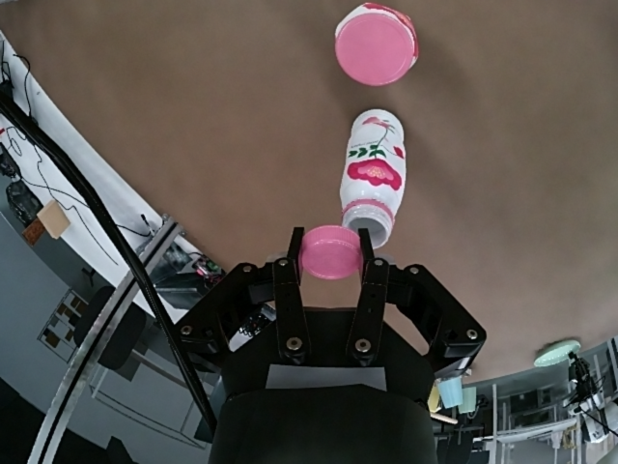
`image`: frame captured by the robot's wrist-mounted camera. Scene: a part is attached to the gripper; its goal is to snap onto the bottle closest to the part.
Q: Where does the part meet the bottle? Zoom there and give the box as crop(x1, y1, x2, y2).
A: crop(240, 120, 430, 310)
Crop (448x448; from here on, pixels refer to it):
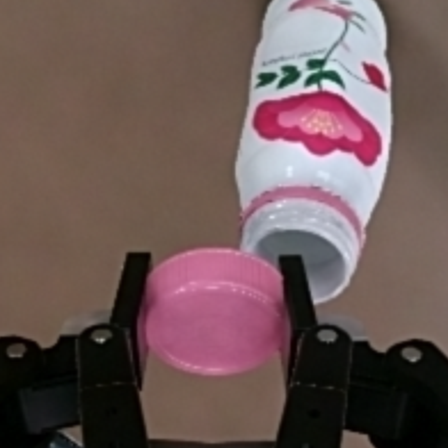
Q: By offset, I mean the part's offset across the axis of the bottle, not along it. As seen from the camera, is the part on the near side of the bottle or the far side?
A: near
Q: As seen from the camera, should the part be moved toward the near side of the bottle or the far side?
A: far
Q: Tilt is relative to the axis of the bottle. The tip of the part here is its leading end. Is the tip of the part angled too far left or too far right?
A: Too far left
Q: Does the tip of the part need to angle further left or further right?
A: Further right
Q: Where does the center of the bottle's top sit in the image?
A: [296, 267]
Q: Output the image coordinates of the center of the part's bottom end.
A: [215, 301]
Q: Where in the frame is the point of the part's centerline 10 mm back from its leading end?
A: [215, 328]
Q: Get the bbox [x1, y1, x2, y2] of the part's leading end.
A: [141, 247, 289, 347]
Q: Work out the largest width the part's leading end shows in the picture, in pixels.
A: 148 px
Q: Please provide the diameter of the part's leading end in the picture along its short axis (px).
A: 100 px
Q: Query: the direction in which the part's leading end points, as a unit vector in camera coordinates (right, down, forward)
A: [0.06, -0.70, 0.71]
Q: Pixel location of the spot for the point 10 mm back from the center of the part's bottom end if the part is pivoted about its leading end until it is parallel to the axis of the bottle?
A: [208, 328]
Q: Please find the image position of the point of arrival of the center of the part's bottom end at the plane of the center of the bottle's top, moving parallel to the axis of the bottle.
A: [231, 239]
